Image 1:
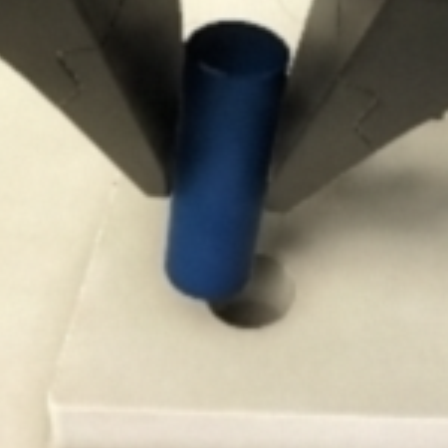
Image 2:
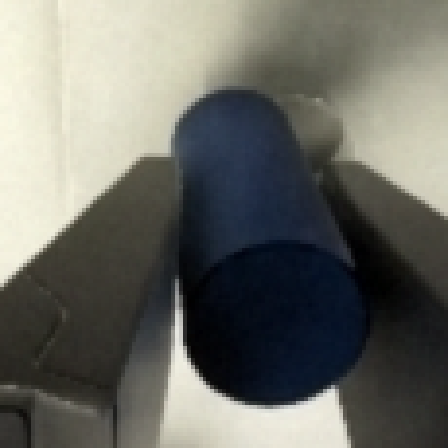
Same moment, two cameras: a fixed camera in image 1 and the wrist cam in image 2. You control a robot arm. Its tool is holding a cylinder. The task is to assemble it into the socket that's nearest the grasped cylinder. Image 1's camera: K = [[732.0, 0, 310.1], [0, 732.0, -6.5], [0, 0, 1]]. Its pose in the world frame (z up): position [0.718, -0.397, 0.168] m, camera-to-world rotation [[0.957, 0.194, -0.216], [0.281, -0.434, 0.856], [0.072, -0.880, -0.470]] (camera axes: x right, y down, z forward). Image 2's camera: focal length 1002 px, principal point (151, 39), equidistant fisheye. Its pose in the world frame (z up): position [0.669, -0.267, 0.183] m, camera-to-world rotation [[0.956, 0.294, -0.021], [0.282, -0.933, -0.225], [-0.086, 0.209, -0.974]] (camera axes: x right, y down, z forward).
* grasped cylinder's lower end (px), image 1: (208, 265)
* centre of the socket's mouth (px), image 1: (250, 288)
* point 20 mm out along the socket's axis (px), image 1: (254, 209)
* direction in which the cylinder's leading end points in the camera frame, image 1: [-0.16, 0.87, 0.47]
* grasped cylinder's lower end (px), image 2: (232, 148)
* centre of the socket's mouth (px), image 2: (292, 157)
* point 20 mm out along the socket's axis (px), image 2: (300, 212)
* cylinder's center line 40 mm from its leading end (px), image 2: (266, 283)
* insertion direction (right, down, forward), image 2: [0.09, -0.21, 0.97]
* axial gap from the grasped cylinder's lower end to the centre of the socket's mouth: 3.2 mm
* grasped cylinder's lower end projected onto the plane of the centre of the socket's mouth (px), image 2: (233, 140)
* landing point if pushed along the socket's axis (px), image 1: (208, 277)

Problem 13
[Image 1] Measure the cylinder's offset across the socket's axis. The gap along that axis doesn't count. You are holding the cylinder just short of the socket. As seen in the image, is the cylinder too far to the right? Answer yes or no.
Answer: No

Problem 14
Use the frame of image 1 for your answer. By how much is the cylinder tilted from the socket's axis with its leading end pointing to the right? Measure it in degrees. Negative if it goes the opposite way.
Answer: -5

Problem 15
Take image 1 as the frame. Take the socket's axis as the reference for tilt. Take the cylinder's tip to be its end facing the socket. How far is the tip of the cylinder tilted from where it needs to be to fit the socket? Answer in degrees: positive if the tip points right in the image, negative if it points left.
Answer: -5°

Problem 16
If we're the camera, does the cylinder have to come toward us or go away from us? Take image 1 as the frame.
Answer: toward us

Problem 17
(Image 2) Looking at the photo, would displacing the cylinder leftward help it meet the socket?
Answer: No

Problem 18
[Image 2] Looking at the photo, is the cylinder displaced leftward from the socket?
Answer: Yes
